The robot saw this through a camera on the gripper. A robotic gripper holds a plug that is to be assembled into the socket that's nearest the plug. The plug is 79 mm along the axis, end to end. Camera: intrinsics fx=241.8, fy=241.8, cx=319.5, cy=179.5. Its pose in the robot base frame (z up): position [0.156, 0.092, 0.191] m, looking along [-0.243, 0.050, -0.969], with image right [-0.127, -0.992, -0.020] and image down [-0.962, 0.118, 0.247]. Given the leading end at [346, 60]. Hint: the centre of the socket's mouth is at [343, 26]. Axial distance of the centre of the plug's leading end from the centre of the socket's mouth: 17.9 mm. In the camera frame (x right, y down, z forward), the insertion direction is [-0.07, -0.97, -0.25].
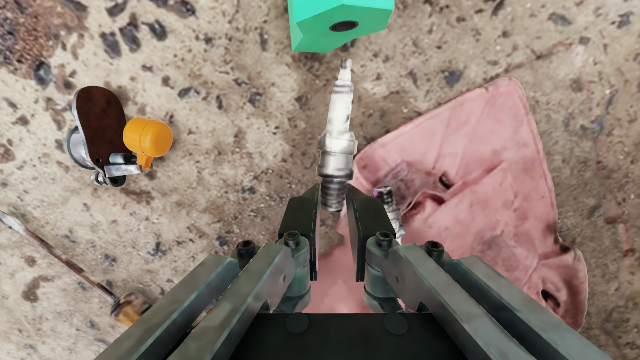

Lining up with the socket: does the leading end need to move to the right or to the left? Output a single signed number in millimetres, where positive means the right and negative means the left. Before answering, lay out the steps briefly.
Leading end at [346, 60], socket at [343, 26]
Gap along the axis ≈ 17.9 mm
Pushed straight in, it lands at [344, 19]
Its miss has a component of 1.3 px to the right
Scale that way ≈ 2.03 px/mm
Offset = 1.3 / 2.03 = 0.6 mm
=> -0.6
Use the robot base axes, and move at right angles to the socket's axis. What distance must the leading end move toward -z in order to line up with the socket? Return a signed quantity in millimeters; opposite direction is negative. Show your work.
Move to the right ≈ -0.6 mm, along [-0.05, -0.99, 0.09]
Move away from the viewer ≈ 9.2 mm, along [-0.01, -0.09, -1.00]
z: -0.6 × 0.09 + 9.2 × -1.0 = -9.3 mm
=> 9.3
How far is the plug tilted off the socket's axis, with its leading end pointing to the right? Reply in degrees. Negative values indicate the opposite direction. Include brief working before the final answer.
Leading end at [346, 60]
50 mm back along its center line: [333, 159]
If it were straight, that would be at [350, 159]
The difference has a component of 16.9 px to the left
At about 1.85 px/mm, that's 16.9 / 1.85 = 9.1 mm
Its tail end leans asin(9.1 / 50) = 10° that way, so its leading end points to the right
=> 10
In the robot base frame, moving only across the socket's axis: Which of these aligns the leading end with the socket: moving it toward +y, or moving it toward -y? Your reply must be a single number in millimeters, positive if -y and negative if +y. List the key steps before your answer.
Move to the right ≈ -0.6 mm, along [-0.05, -0.99, 0.09]
Move away from the viewer ≈ 9.2 mm, along [-0.01, -0.09, -1.00]
y: -0.6 × -0.99 + 9.2 × -0.09 = -0.2 mm
=> 0.2
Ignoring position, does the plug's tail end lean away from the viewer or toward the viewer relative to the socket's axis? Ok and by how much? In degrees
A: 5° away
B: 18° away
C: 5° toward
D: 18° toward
C
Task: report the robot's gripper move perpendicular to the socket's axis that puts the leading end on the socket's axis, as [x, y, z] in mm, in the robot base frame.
[0.0, -0.2, -9.2]
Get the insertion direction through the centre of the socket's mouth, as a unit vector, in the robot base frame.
[1.00, -0.05, 0.00]
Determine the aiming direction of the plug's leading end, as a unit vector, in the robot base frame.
[0.97, -0.24, -0.07]
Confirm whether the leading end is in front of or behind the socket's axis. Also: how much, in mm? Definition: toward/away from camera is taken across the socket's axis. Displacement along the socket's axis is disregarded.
in front, 9.2 mm
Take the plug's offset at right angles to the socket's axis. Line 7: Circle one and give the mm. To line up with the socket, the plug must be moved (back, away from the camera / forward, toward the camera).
Back, away from the camera, 9.2 mm
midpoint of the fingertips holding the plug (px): [332, 187]
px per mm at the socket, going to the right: 2.0
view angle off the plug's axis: 73°
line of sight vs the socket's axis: 72°
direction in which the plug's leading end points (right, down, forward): [0.12, -0.98, -0.18]
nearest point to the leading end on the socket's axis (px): [345, 63]
